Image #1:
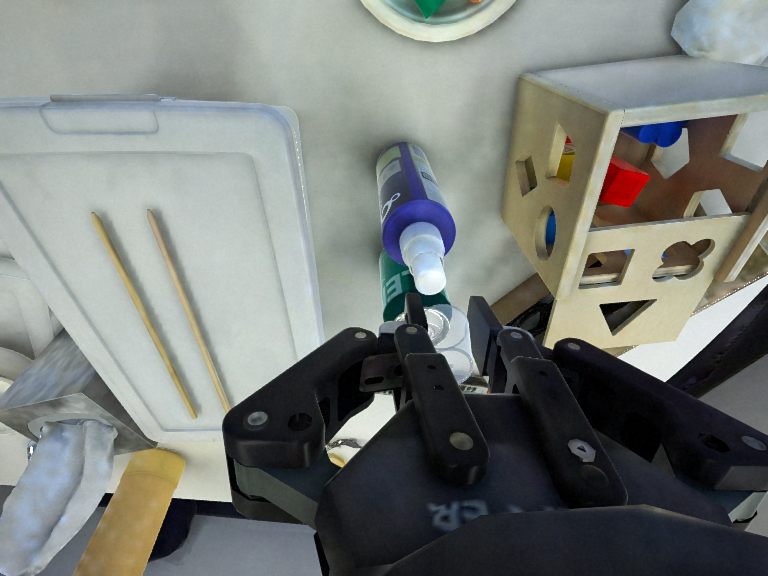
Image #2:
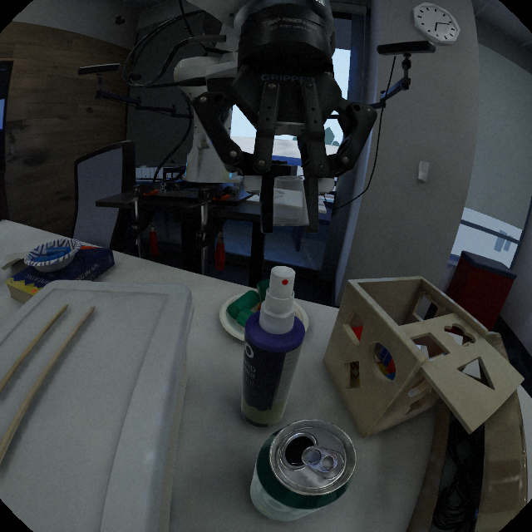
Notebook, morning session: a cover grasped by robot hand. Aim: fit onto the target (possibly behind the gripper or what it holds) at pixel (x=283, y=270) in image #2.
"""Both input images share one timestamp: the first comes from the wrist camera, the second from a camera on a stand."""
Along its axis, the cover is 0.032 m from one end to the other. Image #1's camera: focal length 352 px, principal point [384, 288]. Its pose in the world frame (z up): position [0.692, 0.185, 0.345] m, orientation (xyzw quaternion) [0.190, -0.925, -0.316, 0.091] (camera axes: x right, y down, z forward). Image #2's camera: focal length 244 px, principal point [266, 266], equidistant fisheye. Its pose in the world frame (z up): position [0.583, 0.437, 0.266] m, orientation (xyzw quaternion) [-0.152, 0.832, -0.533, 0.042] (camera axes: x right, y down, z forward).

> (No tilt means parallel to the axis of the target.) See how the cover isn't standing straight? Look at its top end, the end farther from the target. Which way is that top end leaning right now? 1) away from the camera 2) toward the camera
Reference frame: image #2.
1
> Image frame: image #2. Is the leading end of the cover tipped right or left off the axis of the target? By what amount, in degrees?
Right, 8.3°
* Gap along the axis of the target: 34.4 mm
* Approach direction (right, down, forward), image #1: [-0.05, -0.62, 0.78]
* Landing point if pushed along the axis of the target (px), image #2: [283, 271]
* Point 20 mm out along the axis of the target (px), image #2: [286, 244]
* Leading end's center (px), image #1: [441, 327]
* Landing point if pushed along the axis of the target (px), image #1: [430, 284]
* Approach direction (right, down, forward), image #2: [-0.09, 0.90, 0.43]
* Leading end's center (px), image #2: [289, 224]
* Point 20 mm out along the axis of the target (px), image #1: [437, 307]
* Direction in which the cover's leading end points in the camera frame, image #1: [0.04, -0.42, 0.91]
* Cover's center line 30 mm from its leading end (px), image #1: [449, 365]
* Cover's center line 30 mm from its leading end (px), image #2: [288, 180]
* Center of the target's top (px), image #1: [431, 283]
